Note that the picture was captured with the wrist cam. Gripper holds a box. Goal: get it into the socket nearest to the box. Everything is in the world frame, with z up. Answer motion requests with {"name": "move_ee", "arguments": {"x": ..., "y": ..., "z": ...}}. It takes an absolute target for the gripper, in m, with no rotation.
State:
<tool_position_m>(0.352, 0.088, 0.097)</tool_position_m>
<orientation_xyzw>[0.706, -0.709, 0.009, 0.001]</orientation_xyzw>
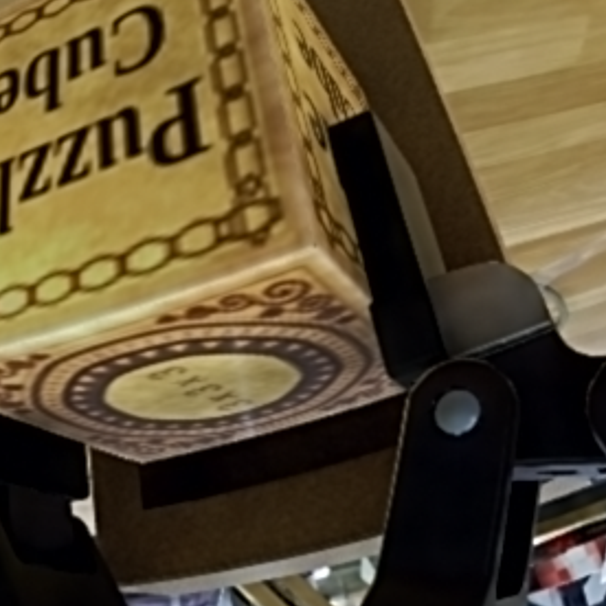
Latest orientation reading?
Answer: [0.706, -0.709, 0.009, 0.001]
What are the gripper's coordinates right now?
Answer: (0.352, 0.088, 0.097)
